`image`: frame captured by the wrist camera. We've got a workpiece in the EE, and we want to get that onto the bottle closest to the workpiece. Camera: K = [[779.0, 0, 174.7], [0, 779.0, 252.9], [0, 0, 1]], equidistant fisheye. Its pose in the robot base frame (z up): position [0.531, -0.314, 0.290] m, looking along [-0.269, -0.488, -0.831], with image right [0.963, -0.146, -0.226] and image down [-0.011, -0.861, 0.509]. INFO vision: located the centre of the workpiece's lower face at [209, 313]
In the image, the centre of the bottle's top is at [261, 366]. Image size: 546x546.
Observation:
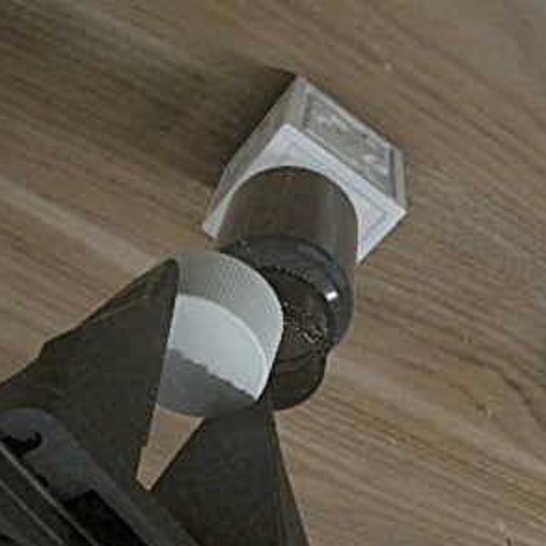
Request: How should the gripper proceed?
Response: Tilt the workpiece's tail end 3.9° right and 2.8° closer to the camera, pivoting on its leading end. Shift the workpiece 16.5 mm right and 15.6 mm farther from the camera. Then guide it straight on.
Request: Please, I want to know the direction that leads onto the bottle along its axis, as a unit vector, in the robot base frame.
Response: [0.00, 0.00, -1.00]
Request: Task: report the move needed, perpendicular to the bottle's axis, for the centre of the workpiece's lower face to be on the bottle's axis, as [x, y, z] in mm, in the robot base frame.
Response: [10.8, -20.0, 0.0]
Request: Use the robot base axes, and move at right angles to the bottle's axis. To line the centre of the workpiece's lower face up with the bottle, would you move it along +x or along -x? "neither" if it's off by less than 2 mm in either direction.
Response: +x
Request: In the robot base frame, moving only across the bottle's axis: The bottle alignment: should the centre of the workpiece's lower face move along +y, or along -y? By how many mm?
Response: 20.0 mm -y
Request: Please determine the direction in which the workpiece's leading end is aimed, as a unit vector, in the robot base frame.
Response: [0.08, 0.03, -1.00]
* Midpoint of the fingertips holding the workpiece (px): [202, 338]
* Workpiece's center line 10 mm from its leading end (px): [197, 338]
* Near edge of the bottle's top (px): [276, 317]
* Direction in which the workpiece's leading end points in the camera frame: [0.30, -0.53, 0.79]
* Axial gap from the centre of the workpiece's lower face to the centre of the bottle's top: 4.2 mm
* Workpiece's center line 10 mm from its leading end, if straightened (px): [200, 337]
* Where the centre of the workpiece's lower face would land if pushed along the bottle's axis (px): [212, 303]
